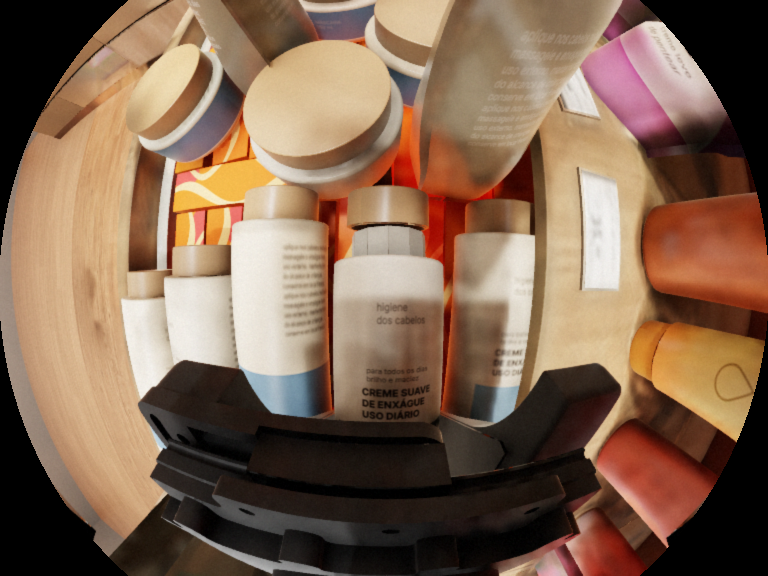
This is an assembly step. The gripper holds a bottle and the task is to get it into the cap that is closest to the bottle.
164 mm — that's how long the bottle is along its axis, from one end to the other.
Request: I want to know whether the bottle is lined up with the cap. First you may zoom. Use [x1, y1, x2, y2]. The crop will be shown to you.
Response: [210, 170, 550, 510]
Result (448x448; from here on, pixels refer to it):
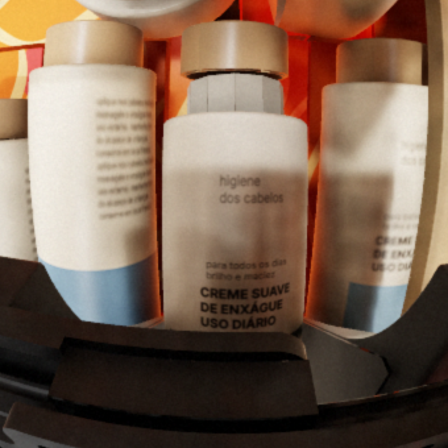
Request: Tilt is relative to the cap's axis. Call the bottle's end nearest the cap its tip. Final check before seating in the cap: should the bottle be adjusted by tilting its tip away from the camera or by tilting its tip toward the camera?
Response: It should be adjusted by tilting its tip 10° toward the camera.
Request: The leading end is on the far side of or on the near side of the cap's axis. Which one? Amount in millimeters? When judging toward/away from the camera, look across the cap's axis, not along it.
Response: Can't tell exactly from this view: somewhere between 10 mm to the near side and 9 mm to the far side. A closer look or another angle would help.
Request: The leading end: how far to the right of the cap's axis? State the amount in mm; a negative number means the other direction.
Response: 0
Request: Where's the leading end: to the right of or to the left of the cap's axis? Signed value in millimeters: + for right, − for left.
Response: 0
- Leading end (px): x=235, y=87
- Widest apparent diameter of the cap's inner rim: 96 px
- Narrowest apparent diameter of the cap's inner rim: 11 px
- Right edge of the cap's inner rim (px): x=282, y=78
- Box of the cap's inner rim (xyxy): [186, 70, 282, 82]
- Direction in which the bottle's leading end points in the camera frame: [0.01, -1.00, 0.07]
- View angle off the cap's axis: 83 degrees
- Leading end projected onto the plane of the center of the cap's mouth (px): x=235, y=76
